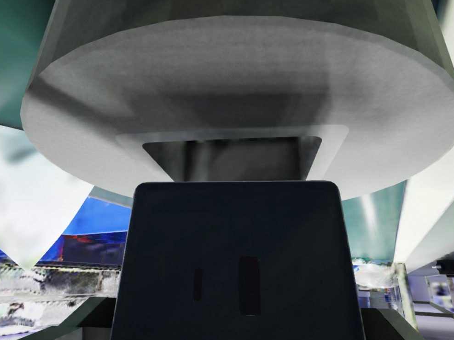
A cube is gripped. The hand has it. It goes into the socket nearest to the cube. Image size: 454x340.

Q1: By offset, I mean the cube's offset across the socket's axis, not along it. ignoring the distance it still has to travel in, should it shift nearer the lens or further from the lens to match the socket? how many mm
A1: further from the lens, 9.6 mm
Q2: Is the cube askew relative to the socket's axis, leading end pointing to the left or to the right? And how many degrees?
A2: left, 1°
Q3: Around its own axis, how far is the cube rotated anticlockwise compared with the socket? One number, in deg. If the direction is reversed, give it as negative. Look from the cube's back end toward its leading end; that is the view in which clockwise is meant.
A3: -4
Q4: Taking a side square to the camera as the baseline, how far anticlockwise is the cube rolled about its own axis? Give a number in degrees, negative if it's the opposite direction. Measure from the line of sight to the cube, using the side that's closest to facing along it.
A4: 1
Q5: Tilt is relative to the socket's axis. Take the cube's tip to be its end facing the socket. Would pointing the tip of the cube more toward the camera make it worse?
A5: No
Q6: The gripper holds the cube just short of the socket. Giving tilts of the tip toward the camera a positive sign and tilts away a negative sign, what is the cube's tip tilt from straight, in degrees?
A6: -5°
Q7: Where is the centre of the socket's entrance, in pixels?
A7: (235, 171)
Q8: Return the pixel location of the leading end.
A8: (236, 207)
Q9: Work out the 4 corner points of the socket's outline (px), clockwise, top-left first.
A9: (137, 142), (324, 135), (301, 191), (184, 192)
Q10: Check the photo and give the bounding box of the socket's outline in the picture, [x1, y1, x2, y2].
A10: [137, 135, 324, 192]
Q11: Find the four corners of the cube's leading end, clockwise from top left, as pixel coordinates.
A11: (138, 177), (334, 175), (298, 225), (177, 225)
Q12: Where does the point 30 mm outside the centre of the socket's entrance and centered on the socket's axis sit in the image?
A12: (235, 245)
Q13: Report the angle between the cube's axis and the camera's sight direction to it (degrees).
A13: 72°
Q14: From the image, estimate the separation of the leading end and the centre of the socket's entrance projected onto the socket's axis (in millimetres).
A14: 17.4 mm
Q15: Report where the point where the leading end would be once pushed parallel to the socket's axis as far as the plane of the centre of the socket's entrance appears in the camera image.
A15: (236, 163)
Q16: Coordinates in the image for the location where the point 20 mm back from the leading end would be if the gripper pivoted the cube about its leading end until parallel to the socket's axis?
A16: (235, 265)
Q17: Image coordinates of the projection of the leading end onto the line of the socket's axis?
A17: (235, 212)
